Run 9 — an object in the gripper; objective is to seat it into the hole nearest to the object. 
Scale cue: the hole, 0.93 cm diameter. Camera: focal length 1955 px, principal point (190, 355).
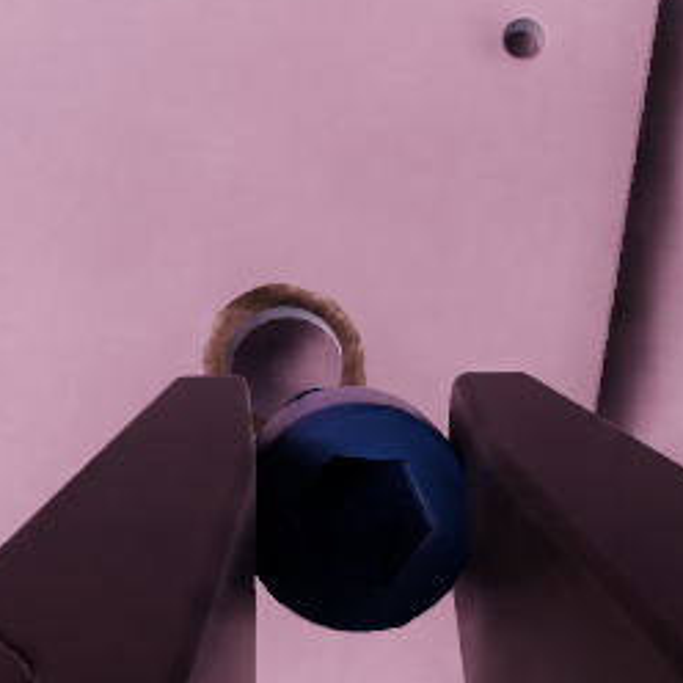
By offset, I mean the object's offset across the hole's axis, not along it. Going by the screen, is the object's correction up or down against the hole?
The correction is up on the screen.

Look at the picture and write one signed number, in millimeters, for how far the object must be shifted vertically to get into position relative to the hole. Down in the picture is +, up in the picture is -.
-7.7 mm

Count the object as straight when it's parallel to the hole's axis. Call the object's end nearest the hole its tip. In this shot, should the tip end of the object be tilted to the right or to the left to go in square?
It should be tilted to the right.

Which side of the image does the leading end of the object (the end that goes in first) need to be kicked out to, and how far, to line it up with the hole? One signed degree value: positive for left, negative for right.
-5°

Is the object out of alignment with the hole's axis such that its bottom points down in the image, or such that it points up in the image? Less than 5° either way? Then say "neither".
Up

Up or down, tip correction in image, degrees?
Down 11°

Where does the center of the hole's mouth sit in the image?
(284, 363)

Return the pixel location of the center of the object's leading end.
(326, 445)

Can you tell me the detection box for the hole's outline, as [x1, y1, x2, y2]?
[225, 305, 342, 421]

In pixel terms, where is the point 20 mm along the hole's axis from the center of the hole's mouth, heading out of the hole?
(273, 338)

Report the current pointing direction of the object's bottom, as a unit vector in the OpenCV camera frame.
[0.01, -0.09, 1.00]

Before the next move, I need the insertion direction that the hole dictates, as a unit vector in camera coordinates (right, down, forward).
[0.09, 0.09, 0.99]

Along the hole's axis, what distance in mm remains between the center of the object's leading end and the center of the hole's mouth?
Unclear when looking along the axis: roughly 15 to 32 mm. A side view would settle it.

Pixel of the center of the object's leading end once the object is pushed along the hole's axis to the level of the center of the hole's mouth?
(330, 459)

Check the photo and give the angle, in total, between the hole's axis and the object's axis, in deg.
12
